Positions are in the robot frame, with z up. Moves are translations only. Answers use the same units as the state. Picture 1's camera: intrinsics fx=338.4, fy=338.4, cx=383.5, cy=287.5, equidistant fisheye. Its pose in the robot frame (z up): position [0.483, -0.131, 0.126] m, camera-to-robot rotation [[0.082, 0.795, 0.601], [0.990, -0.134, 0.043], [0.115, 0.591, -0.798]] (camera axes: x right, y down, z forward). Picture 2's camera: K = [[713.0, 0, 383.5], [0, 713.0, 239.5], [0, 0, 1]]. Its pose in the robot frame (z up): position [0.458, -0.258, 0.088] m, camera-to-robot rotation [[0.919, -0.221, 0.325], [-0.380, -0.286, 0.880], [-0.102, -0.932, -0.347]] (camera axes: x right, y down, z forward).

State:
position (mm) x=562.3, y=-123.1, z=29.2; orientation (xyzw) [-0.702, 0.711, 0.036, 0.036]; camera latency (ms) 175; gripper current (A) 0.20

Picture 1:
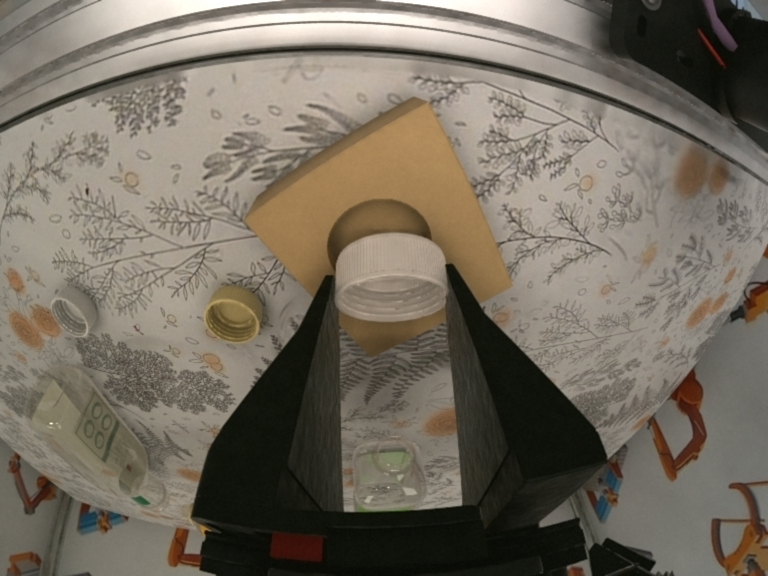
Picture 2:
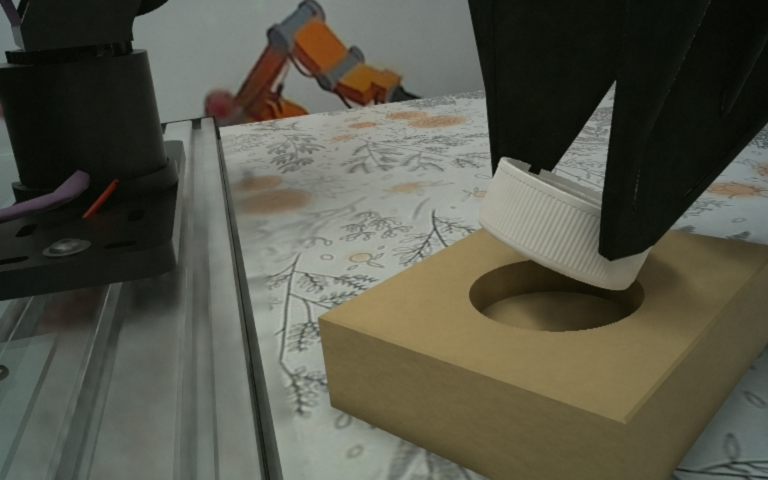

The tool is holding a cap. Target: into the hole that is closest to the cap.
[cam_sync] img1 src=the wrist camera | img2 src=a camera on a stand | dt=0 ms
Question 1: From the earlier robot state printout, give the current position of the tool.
x=562.3, y=-123.1, z=29.2
